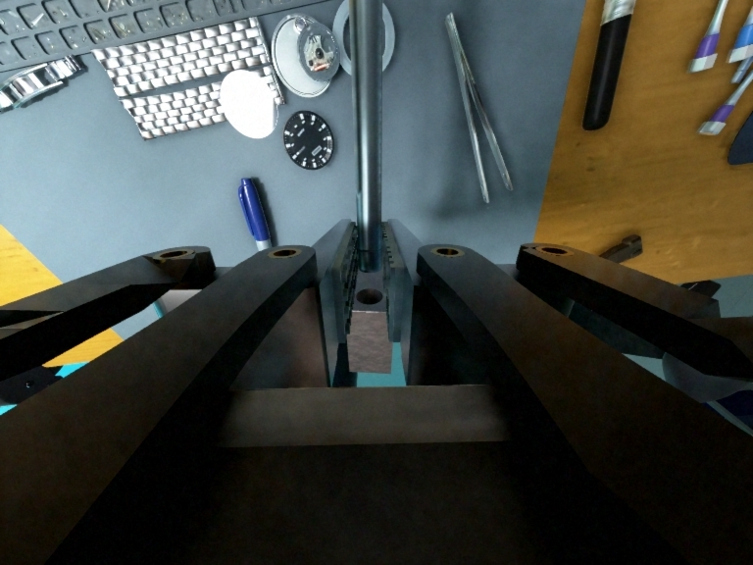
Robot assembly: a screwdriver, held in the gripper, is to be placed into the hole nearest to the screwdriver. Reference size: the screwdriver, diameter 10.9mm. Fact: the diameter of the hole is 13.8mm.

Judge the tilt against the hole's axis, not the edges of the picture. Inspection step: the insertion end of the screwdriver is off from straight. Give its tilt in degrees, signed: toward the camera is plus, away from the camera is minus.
9.0°
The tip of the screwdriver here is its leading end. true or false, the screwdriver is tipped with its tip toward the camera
true
